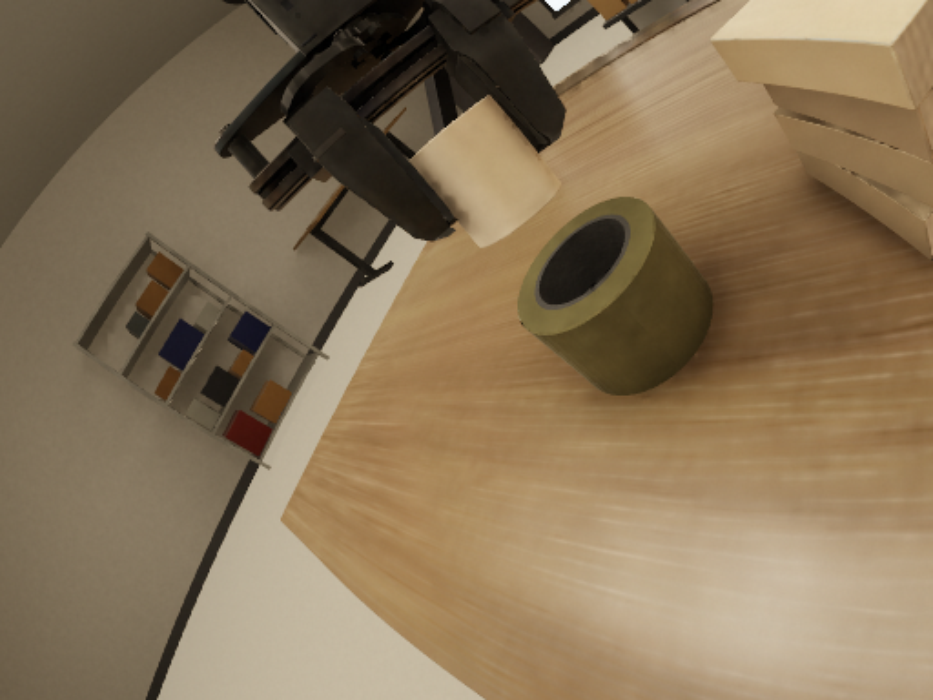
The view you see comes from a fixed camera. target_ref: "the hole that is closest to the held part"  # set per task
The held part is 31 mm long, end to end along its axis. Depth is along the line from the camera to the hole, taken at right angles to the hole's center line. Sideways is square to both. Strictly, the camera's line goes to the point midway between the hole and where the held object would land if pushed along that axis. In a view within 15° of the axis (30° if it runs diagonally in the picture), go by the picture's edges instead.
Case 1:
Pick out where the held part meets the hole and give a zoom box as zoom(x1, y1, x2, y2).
zoom(420, 150, 720, 450)
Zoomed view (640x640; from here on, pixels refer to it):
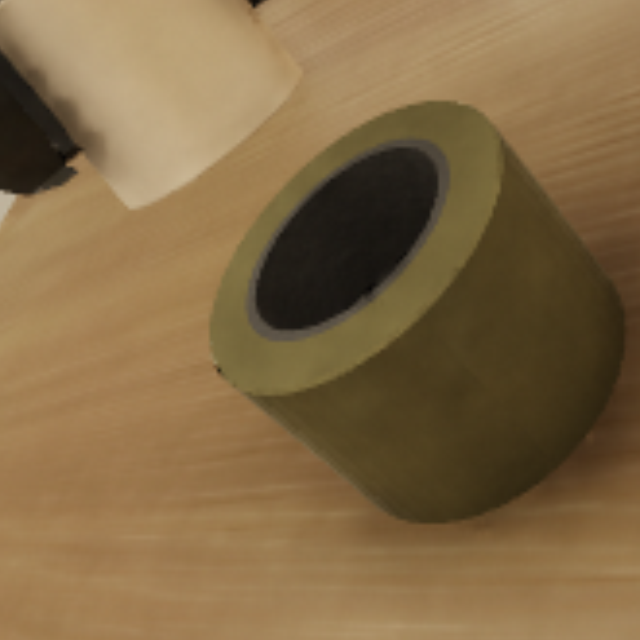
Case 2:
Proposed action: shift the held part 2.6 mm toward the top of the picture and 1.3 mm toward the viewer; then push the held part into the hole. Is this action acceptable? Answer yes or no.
No. Swing the held part's back end 8° toward the bottom of the picture and 9° toward the viewer, pivoting on its lower end. Then make that move, and push it straight in.
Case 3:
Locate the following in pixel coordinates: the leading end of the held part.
(214, 138)
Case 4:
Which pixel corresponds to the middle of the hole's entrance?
(343, 235)
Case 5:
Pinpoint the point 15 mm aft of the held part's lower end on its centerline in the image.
(141, 50)
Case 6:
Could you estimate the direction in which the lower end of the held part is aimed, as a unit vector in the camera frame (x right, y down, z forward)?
[0.64, 0.69, 0.33]
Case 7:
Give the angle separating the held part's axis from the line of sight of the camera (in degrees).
79
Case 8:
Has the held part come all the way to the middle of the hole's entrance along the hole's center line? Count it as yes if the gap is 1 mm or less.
No
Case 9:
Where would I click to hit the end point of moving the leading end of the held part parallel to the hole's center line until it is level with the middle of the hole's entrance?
(326, 245)
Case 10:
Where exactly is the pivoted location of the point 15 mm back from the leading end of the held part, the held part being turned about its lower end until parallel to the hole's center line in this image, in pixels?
(131, 63)
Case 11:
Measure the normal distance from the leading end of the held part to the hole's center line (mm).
2.9
